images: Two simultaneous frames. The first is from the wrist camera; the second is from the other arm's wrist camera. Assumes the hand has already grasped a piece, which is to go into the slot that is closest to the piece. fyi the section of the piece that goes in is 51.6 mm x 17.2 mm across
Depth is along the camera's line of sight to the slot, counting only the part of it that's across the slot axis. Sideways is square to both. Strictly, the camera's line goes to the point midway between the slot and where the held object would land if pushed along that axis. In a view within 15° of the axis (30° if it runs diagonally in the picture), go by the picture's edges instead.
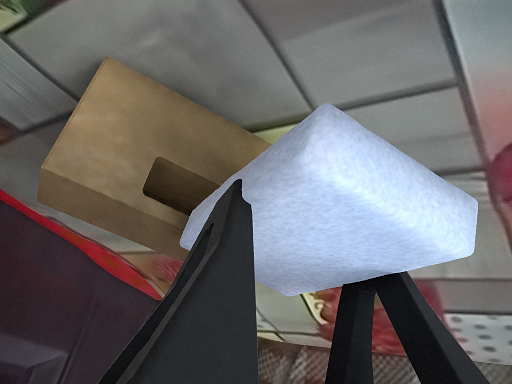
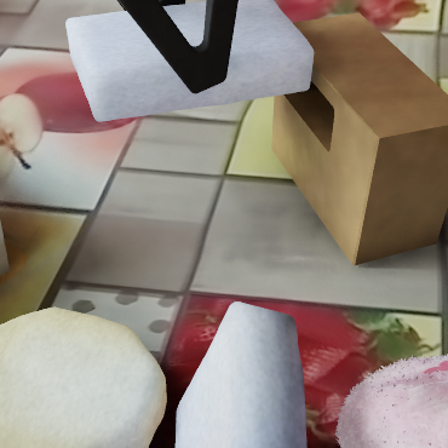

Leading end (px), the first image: (241, 254)
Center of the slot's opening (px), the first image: (209, 202)
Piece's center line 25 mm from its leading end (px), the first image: (271, 241)
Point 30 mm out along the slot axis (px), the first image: (240, 175)
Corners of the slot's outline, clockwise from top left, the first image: (157, 154), (270, 209), (259, 247), (139, 193)
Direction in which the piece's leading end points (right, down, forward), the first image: [-0.45, 0.31, 0.84]
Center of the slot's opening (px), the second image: (306, 100)
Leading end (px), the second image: (290, 40)
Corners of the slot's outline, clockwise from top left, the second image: (285, 50), (335, 108), (329, 153), (282, 94)
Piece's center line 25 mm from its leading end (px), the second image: (234, 48)
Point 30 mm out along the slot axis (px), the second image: (240, 112)
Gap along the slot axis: 1 mm
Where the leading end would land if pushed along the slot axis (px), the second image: (292, 40)
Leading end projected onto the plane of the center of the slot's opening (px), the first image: (240, 255)

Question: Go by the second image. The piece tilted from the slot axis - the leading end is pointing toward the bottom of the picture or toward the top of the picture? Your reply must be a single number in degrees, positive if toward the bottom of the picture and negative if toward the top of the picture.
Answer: 1

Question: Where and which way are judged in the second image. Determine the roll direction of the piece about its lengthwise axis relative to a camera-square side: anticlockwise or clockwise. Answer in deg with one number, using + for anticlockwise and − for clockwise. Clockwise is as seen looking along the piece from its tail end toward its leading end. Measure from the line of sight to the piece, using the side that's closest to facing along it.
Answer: -25

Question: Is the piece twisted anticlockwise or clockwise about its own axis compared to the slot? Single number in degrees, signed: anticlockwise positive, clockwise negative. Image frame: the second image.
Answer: -2

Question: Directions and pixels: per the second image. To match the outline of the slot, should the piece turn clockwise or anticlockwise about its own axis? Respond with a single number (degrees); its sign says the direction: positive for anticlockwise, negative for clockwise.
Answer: 2

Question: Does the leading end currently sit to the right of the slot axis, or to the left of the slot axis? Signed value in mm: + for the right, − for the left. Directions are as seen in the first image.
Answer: 14

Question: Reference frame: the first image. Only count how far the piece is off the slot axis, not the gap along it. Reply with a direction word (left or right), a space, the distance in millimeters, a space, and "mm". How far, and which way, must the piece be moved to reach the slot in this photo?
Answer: left 14 mm
